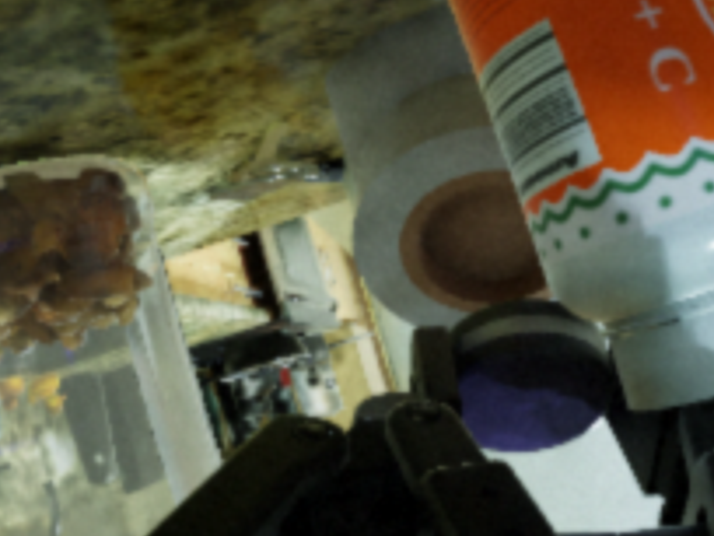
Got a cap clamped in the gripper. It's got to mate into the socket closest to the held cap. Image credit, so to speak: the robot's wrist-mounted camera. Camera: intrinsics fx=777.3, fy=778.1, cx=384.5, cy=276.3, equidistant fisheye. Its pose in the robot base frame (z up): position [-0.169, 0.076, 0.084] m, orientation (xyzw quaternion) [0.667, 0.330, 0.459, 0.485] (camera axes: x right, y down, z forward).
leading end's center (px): (521, 356)
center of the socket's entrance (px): (495, 248)
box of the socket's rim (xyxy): [416, 184, 573, 303]
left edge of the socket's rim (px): (416, 256)
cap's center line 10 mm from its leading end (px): (525, 390)
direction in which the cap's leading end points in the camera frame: [0.02, -0.70, 0.71]
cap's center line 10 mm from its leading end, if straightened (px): (525, 390)
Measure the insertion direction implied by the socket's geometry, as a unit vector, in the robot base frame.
[0.68, 0.00, -0.73]
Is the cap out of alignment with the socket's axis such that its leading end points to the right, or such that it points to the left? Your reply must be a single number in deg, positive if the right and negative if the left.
-1
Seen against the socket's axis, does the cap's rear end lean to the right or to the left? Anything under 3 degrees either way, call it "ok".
ok
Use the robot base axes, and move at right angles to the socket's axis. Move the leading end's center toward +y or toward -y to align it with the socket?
-y
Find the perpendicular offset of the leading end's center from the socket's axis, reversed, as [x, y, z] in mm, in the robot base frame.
[-4.8, -1.8, -4.6]
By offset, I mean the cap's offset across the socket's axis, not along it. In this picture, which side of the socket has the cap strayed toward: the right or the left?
It has strayed toward the right.
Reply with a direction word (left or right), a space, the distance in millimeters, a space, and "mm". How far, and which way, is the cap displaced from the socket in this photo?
right 3.6 mm
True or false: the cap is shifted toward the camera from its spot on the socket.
False
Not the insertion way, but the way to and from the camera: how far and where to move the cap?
5.9 mm closer to the camera
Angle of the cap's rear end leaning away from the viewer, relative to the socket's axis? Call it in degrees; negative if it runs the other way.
1
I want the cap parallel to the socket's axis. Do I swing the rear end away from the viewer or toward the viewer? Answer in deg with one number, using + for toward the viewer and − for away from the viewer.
1
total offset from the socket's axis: 6.9 mm
